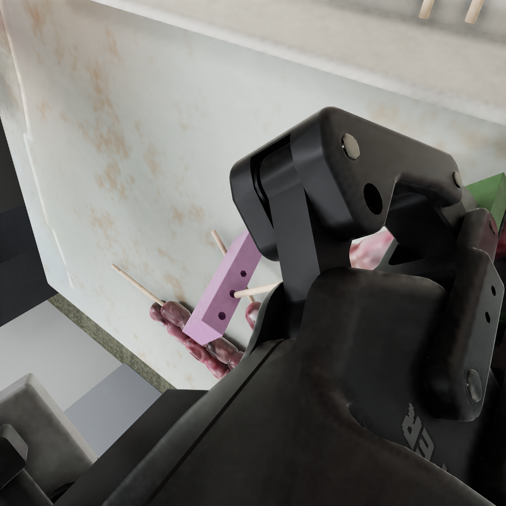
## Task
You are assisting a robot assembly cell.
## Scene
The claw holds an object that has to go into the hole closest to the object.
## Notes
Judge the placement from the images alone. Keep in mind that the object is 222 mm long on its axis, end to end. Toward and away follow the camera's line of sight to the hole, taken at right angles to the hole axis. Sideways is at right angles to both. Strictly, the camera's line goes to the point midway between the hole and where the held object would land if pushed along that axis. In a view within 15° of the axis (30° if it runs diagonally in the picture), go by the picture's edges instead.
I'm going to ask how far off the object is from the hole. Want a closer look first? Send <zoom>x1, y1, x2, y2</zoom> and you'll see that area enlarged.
<zoom>180, 230, 280, 330</zoom>
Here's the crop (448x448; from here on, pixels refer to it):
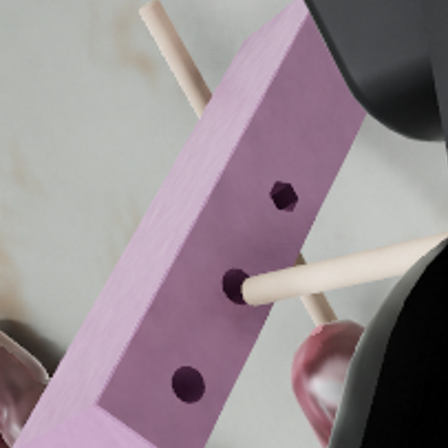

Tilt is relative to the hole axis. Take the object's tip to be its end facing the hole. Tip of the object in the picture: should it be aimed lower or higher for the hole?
lower

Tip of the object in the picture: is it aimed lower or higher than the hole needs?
higher

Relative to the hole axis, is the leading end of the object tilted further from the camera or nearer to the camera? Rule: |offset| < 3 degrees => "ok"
ok
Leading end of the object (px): (250, 292)
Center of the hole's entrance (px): (238, 286)
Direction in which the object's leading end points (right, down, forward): [-0.65, 0.23, 0.73]
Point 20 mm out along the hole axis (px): (312, 242)
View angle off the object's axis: 39 degrees
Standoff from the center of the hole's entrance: 2.7 mm
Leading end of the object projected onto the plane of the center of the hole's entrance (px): (241, 297)
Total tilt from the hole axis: 10 degrees
